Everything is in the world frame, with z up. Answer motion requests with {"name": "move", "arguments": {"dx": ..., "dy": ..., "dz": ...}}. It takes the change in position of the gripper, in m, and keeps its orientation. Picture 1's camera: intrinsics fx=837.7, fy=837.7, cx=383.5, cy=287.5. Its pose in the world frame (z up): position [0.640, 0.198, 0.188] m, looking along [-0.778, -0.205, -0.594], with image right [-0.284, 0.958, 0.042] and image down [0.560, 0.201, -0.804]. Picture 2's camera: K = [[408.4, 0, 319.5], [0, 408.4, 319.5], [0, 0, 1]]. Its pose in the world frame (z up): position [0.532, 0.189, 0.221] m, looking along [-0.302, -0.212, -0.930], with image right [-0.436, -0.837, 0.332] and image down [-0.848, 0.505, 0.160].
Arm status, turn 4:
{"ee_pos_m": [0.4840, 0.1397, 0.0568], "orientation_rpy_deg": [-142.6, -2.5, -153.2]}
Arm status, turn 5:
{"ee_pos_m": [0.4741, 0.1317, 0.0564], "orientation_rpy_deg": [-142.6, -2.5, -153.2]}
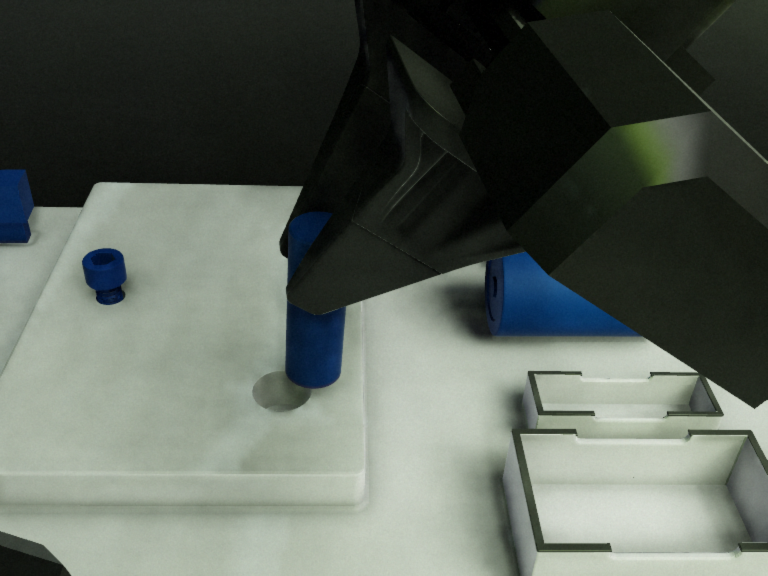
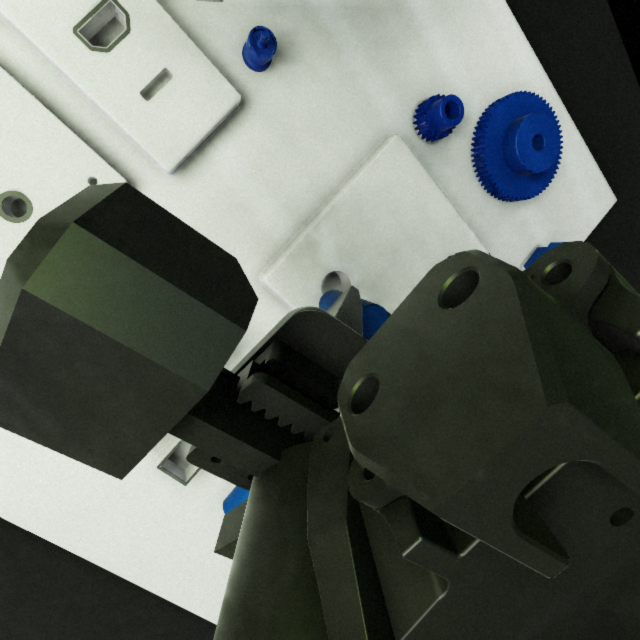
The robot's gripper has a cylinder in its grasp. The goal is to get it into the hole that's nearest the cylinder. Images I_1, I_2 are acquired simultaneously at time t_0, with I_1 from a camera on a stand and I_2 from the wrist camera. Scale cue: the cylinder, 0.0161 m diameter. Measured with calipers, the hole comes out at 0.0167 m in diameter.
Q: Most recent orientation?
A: [-142.6, -2.5, -153.2]
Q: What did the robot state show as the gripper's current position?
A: [0.4741, 0.1317, 0.0564]
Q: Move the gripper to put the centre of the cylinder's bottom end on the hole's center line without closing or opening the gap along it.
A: {"name": "move", "arguments": {"dx": 0.0062, "dy": -0.0073, "dz": 0.0000}}
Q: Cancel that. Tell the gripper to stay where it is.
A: {"name": "move", "arguments": {"dx": 0.0000, "dy": 0.0000, "dz": 0.0000}}
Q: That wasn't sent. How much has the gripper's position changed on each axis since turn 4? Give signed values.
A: [-0.0099, -0.0080, -0.0004]
